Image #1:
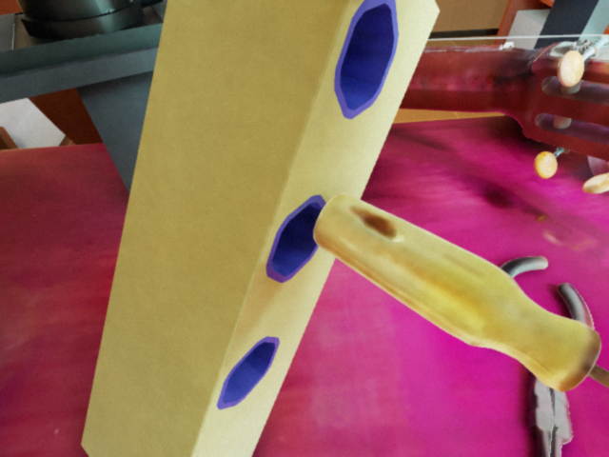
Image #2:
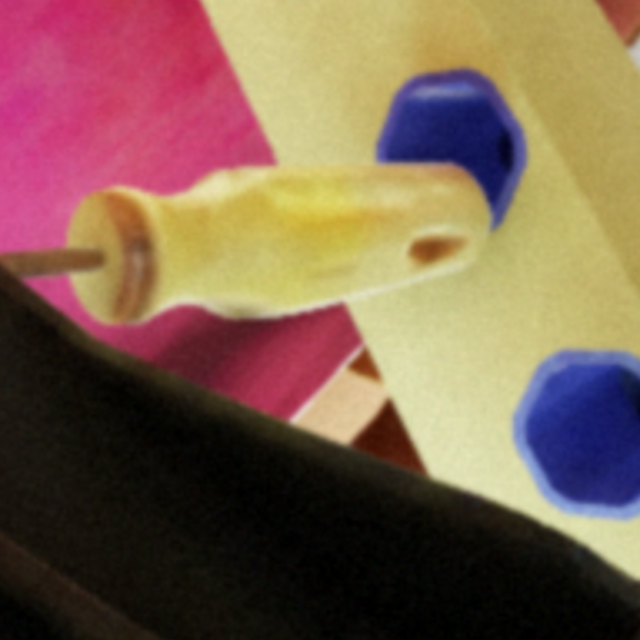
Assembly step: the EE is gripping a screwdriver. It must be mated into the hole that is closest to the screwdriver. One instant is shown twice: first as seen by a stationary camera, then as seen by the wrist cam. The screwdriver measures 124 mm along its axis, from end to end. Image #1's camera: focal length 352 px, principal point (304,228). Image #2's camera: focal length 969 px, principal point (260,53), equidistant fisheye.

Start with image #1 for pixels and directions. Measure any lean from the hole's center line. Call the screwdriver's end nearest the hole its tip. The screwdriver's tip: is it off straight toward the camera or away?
Toward, by 2°.
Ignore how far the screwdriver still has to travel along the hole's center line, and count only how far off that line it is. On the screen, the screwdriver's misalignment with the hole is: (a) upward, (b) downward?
(a) upward
